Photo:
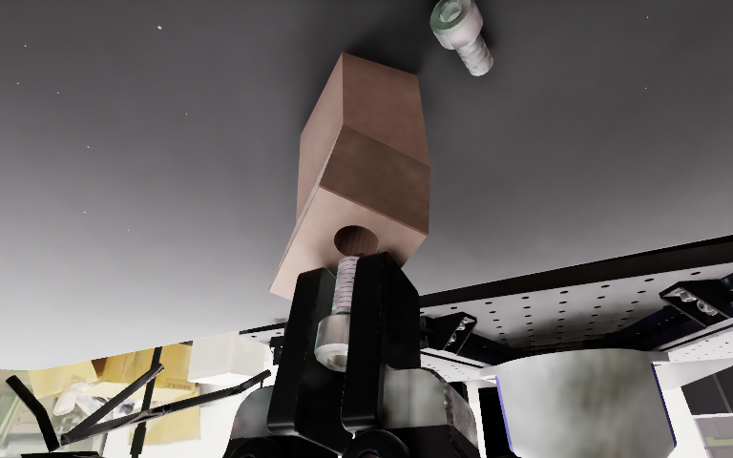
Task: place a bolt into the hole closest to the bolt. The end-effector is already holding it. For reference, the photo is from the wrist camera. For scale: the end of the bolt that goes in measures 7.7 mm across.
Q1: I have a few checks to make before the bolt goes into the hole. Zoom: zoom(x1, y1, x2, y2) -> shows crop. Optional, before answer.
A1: zoom(210, 140, 420, 350)
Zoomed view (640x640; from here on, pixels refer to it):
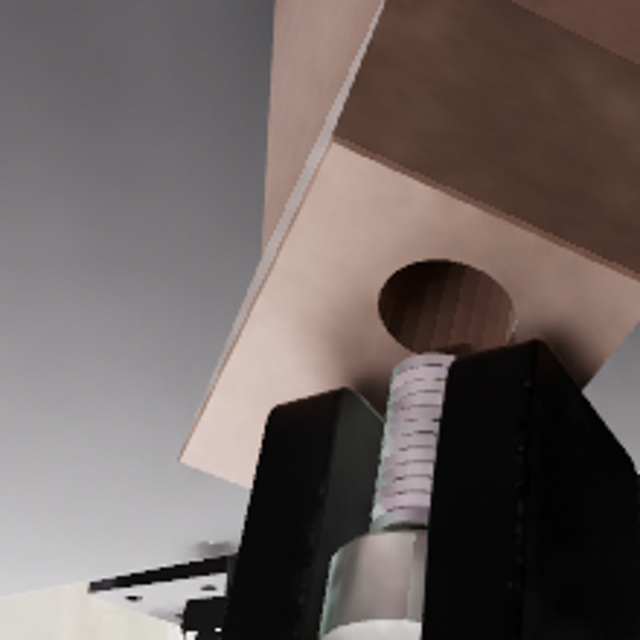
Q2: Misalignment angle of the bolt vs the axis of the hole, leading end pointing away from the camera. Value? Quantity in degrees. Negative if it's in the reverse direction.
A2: -7
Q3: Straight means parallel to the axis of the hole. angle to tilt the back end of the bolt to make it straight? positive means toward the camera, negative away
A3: +7°
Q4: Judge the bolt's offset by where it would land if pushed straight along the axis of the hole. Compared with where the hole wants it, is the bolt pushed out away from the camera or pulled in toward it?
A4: Pushed out
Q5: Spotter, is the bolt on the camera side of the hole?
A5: No
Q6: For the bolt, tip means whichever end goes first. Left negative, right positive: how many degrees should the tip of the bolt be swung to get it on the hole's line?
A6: 5°
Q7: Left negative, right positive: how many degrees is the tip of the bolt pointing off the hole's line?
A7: -5°
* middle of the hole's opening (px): (446, 313)
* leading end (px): (438, 382)
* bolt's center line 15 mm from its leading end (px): (419, 546)
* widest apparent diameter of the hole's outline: 140 px
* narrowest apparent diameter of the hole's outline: 101 px
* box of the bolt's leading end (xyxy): [391, 353, 485, 409]
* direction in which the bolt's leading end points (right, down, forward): [0.07, -0.75, 0.66]
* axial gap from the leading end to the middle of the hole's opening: 1.0 mm
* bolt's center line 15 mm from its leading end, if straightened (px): (405, 529)
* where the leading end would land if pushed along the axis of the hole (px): (440, 373)
